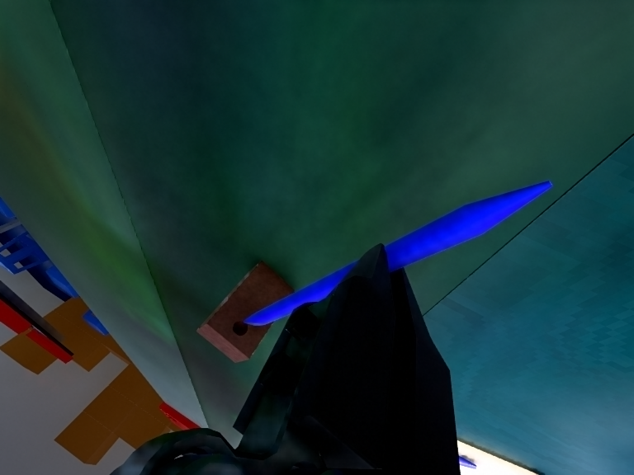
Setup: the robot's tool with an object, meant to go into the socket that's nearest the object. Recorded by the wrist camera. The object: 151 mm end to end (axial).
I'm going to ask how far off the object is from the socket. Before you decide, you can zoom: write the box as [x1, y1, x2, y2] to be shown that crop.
[190, 280, 290, 380]
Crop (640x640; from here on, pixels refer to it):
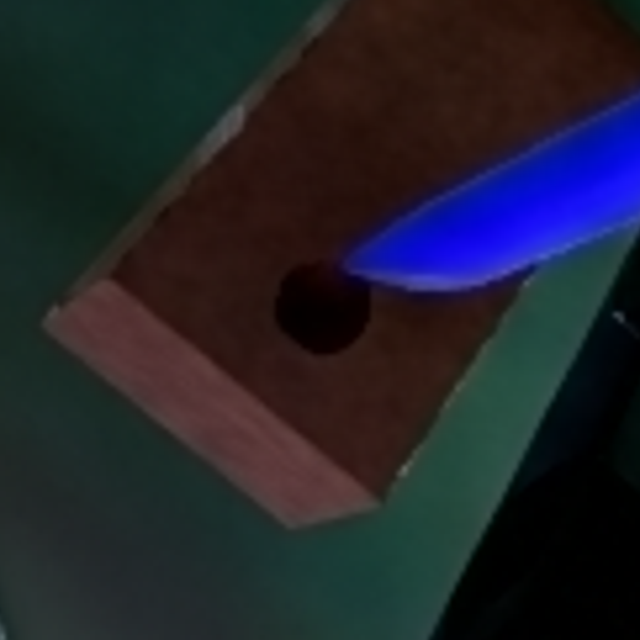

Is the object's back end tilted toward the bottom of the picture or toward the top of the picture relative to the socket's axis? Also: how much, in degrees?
1 degree down

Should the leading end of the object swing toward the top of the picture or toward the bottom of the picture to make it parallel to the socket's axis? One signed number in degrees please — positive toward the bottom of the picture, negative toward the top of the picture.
1

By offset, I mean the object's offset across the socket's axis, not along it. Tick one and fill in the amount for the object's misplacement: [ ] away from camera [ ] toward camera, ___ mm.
Away from camera, 2 mm

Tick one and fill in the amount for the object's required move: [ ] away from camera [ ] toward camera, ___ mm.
Toward camera, 2 mm

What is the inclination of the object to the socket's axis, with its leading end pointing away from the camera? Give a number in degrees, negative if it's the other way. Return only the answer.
-1

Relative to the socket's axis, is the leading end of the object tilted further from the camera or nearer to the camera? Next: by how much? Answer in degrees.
1 degree nearer

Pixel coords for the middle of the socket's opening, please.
(324,304)

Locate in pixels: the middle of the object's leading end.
(380,277)

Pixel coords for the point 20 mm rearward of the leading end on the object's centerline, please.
(474,233)

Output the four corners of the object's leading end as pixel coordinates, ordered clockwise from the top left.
(341,260), (421,281), (418,294), (338,273)

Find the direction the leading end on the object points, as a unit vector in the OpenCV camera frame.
[-0.59, 0.42, 0.69]

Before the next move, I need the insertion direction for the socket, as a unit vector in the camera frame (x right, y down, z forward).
[-0.57, 0.43, 0.70]

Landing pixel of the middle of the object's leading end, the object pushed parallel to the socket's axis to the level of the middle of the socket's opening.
(346,294)

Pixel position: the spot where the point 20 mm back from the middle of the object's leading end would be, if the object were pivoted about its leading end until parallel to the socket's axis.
(470,232)

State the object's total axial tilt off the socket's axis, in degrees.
1
